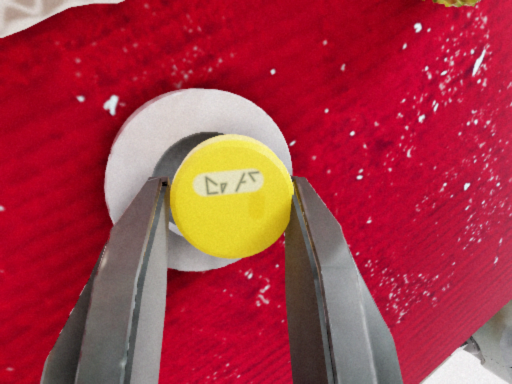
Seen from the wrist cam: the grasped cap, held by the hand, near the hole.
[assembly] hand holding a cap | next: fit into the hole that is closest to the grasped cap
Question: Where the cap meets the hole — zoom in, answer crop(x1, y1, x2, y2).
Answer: crop(60, 60, 350, 350)
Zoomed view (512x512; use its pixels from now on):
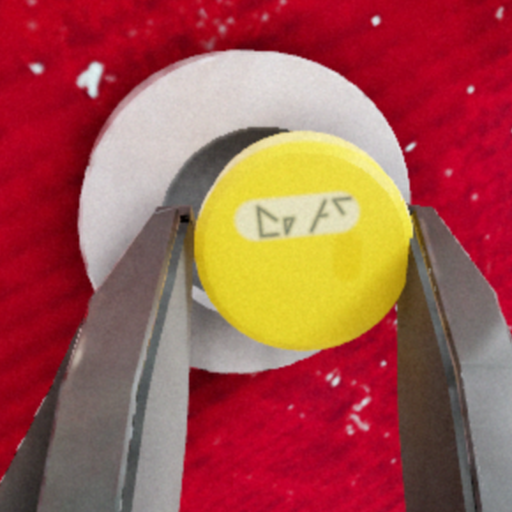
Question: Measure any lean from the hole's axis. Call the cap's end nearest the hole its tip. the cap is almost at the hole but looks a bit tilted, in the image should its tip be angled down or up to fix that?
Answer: its tip should be angled up.
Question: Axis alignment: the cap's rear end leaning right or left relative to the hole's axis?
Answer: left
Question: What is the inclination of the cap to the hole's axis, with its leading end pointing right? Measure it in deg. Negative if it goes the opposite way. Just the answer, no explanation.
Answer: 16
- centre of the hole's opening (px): x=263, y=226
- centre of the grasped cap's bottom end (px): x=304, y=231
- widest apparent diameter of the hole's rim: 200 px
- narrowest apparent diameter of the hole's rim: 185 px
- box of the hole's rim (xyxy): [159, 126, 354, 317]
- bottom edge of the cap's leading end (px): x=306, y=322
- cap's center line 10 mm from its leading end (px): x=306, y=249
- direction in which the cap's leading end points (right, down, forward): [-0.10, -0.26, 0.96]
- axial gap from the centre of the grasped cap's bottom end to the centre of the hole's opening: 5 mm
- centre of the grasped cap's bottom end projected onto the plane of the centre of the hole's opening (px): x=295, y=222
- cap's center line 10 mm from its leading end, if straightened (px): x=325, y=251
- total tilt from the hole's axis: 16 deg
